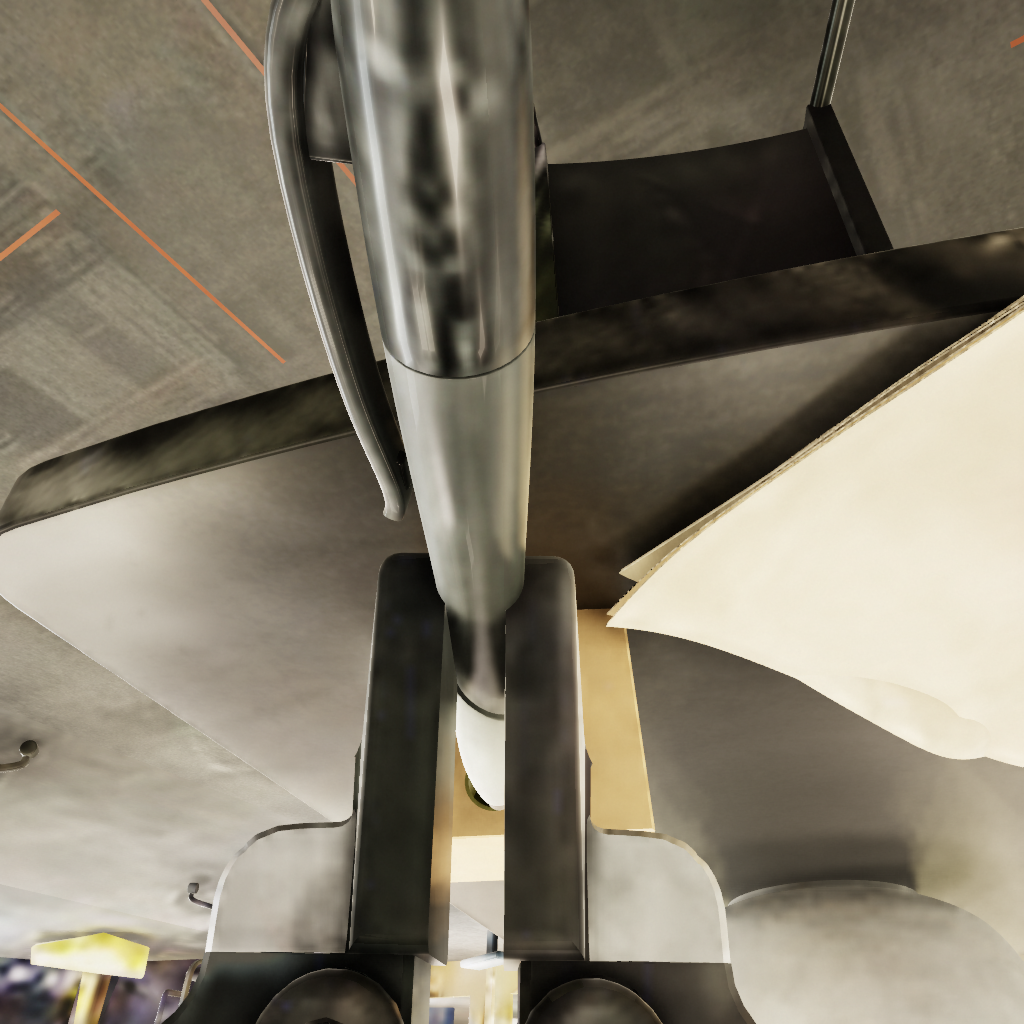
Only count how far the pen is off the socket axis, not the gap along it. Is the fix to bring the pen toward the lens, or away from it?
Away from the lens, 5.7 mm.
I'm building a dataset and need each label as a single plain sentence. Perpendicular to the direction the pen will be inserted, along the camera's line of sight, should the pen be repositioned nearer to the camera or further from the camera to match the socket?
It should be repositioned further from the camera.
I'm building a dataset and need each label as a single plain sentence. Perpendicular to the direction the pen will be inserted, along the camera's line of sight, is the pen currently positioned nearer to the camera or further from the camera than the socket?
It is positioned nearer to the camera.
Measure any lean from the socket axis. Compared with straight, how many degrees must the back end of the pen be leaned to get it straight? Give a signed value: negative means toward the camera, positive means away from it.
+3°
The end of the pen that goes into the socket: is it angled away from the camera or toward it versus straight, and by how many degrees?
Away from the camera, 3°
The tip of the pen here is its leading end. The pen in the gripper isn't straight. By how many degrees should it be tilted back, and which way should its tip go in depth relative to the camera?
3°, tip toward the camera
